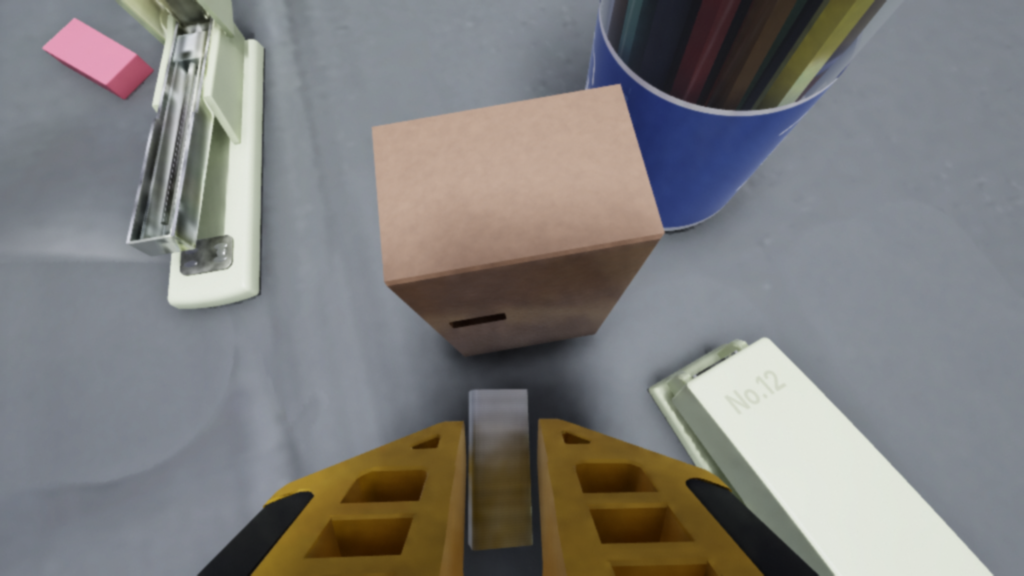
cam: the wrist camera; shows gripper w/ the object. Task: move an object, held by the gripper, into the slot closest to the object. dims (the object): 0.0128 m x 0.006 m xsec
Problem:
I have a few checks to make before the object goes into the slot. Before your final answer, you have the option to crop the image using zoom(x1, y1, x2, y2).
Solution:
zoom(340, 176, 740, 576)
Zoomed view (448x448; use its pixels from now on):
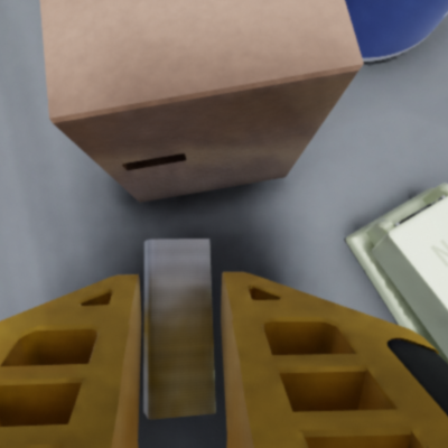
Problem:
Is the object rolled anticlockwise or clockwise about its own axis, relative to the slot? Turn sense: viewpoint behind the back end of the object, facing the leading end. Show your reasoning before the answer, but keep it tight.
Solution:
Across its leading end, its midline runs from x=146, y=240 to x=206, y=239
Matched to the slot, that would run from x=146, y=241 to x=208, y=239
So it's rolled about 17° clockwise
Final answer: Clockwise
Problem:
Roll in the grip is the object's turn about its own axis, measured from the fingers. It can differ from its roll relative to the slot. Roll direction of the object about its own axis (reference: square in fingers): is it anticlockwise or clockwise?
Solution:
Clockwise
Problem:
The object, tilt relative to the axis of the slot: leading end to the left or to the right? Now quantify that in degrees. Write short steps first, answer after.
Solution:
Leading end at x=177, y=240
30 mm back along its center line: x=179, y=403
If it were straight, that would be at x=201, y=401
The difference has a component of 22.0 px to the left
At about 5.33 px/mm, that's 22.0 / 5.33 = 4.1 mm
Its back end leans asin(4.1 / 30) = 8° that way, so its leading end points to the right
Final answer: Right, 8°
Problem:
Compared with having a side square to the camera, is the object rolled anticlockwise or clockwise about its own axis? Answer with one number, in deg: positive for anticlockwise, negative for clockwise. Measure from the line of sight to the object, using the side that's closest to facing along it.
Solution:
-12
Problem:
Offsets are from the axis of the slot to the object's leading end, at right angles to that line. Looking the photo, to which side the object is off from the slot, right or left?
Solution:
Right
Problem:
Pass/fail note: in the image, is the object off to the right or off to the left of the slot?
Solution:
Off to the right
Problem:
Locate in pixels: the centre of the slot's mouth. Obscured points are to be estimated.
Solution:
x=154, y=162
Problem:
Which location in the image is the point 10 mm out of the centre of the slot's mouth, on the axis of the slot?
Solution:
x=161, y=207
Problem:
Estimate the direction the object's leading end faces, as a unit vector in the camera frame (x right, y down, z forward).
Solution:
[-0.03, -0.95, 0.30]
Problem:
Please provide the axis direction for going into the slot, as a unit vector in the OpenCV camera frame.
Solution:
[-0.16, -0.94, 0.30]
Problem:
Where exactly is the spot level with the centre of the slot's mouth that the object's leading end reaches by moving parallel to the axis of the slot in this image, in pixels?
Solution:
x=165, y=160
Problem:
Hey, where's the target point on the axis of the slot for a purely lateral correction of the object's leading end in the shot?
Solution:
x=166, y=241
